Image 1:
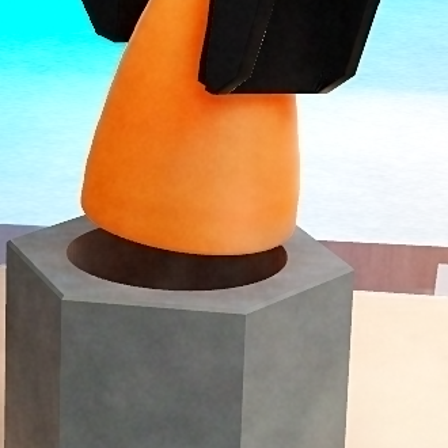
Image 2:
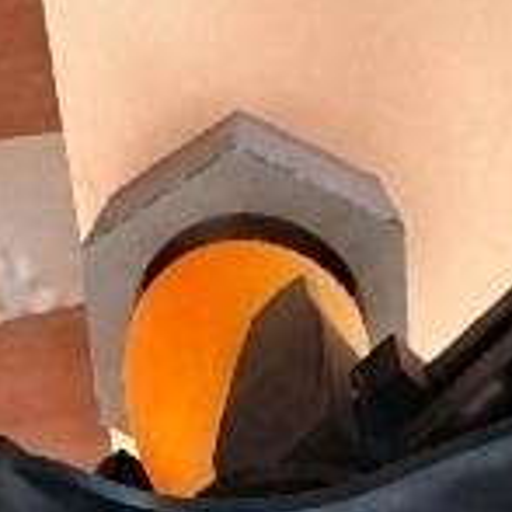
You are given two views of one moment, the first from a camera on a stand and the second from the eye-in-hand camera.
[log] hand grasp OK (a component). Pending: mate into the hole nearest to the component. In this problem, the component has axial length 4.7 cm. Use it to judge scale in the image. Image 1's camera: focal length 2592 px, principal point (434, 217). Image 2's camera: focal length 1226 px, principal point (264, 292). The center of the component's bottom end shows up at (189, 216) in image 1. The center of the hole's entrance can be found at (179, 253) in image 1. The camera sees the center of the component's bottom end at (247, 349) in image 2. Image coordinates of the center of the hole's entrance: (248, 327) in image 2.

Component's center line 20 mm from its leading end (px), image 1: (204, 103)
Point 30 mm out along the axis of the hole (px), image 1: (185, 79)
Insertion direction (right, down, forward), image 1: [-0.06, 0.95, 0.30]
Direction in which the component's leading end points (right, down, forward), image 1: [-0.15, 0.93, 0.33]
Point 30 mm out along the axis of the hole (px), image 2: (248, 393)
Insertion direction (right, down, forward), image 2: [-0.01, -0.27, 0.96]
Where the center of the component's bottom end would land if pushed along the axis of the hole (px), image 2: (248, 336)
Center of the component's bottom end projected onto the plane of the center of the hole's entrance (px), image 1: (188, 254)

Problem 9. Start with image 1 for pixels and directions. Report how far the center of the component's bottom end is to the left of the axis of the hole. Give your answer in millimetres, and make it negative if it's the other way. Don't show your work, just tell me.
-1

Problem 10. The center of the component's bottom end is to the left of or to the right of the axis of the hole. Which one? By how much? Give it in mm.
Right, 1 mm

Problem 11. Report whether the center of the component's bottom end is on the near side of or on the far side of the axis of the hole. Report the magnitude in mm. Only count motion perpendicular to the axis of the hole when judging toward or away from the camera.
0 mm

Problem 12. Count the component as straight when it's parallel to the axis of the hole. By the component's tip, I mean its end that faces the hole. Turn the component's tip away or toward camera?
toward

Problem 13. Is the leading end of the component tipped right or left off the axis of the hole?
Left

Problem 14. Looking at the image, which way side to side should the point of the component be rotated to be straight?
Right

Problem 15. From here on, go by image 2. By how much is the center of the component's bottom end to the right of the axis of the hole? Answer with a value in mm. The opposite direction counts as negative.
0
